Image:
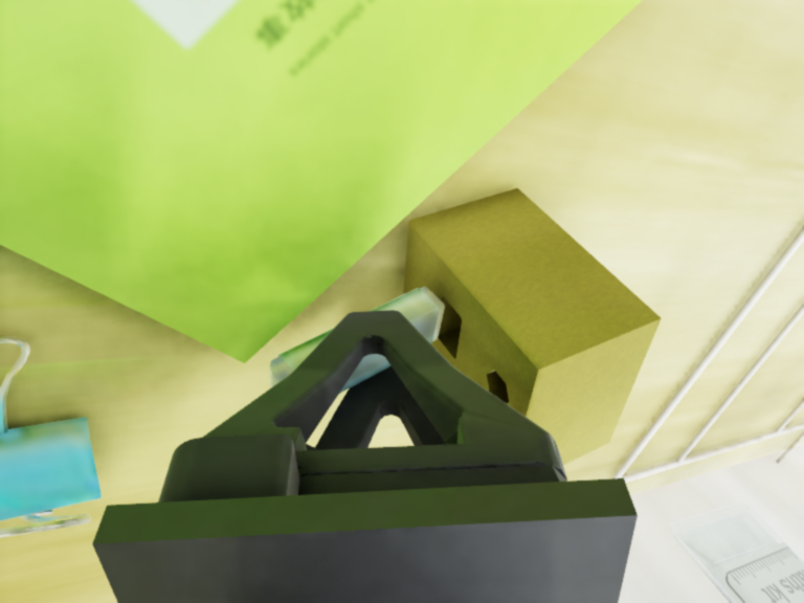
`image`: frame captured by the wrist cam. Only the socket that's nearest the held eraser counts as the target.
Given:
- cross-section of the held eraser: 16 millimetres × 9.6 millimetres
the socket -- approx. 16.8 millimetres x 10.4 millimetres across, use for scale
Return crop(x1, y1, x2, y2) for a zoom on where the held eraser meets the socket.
crop(380, 230, 540, 390)
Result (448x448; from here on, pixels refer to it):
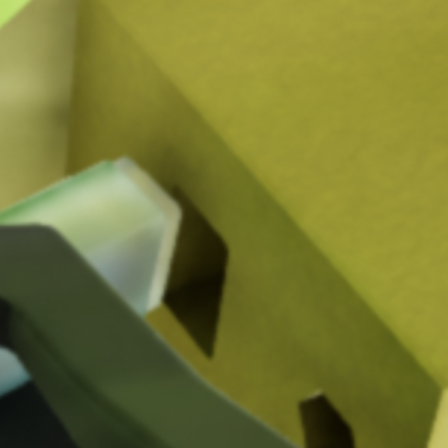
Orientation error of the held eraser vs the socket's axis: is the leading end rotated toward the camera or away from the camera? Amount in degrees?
away, 7°
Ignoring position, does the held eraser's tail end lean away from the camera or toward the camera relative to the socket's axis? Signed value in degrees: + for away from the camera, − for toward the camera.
-7
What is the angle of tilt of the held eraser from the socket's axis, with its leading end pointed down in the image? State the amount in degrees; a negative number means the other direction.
-6
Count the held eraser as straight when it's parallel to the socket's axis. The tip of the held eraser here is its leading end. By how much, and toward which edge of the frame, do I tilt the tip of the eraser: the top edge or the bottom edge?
6° toward the bottom edge
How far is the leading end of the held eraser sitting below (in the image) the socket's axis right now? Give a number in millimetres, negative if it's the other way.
-6
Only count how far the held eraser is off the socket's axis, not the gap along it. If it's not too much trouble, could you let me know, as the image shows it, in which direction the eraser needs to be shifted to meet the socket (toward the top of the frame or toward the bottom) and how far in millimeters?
Toward the bottom of the frame, 6 mm
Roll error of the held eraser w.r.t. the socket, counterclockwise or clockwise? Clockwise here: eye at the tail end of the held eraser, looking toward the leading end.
clockwise
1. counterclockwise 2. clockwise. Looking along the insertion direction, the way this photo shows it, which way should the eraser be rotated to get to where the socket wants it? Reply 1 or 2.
1
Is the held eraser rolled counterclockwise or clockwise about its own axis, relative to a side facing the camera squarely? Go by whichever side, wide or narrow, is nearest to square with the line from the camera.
counterclockwise
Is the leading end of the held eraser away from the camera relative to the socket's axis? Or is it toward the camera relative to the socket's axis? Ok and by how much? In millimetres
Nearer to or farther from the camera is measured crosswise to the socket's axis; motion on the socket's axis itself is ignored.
away, 2 mm
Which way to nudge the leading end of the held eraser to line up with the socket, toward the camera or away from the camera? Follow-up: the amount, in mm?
toward, 2 mm
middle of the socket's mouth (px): (193, 273)
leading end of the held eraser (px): (147, 229)
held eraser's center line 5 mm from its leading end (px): (109, 248)
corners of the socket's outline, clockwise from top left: (173, 180), (229, 247), (211, 363), (159, 297)
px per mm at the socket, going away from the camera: 4.2
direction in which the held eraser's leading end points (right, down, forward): [0.79, -0.38, 0.49]
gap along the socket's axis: 2 mm
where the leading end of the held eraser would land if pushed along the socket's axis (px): (165, 222)
